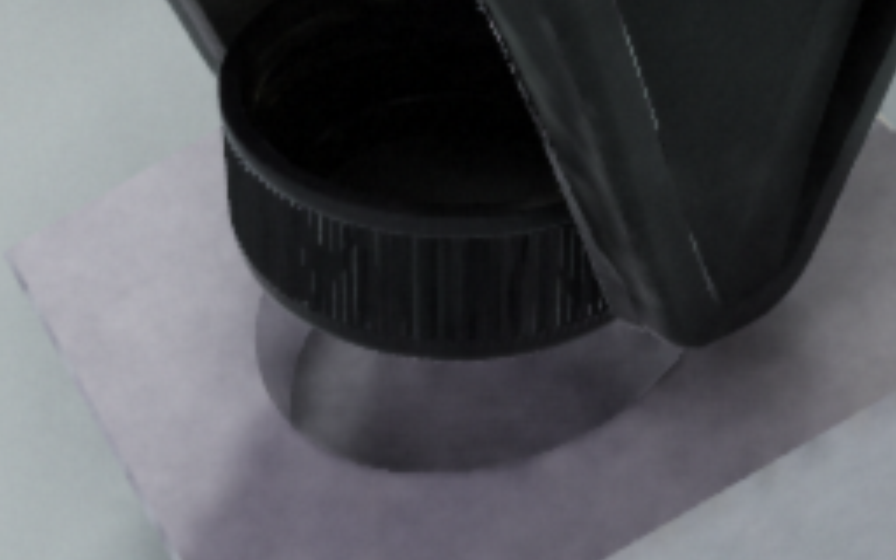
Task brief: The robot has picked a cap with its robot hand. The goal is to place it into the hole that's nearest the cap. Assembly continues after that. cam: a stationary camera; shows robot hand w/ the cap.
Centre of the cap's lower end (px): [455, 232]
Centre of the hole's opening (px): [480, 284]
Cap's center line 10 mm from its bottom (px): [455, 107]
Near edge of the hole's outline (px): [551, 449]
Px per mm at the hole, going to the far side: 10.4
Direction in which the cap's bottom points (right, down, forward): [0.08, 0.79, 0.60]
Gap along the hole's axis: 5 mm
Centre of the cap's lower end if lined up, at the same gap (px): [457, 229]
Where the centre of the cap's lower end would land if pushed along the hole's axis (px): [478, 286]
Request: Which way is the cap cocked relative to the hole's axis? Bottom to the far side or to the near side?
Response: Near side
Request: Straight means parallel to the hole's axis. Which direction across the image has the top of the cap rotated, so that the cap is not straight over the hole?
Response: Right
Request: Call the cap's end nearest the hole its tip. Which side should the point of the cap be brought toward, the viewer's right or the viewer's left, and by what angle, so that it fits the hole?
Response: The viewer's right, 18°
